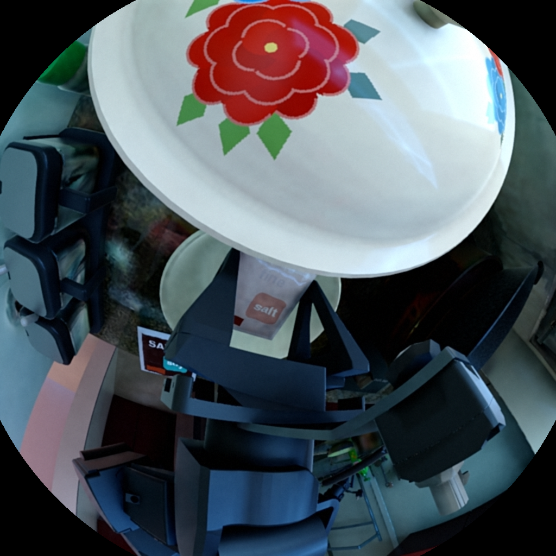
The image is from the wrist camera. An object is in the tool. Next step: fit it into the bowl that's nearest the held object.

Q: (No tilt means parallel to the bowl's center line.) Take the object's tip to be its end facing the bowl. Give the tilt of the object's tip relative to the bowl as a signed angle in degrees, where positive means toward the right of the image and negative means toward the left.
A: -4°
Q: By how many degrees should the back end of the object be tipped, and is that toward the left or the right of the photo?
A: 4°, toward the left.
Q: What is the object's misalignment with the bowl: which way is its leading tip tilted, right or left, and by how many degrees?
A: Left, 4 degrees
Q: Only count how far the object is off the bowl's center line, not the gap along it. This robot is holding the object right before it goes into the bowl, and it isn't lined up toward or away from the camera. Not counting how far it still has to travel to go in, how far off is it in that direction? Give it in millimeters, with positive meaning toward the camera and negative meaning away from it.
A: +21 mm
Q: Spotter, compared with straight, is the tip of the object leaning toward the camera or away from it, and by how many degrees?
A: Away from the camera, 4°
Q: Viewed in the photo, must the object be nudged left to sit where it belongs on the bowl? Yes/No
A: Yes
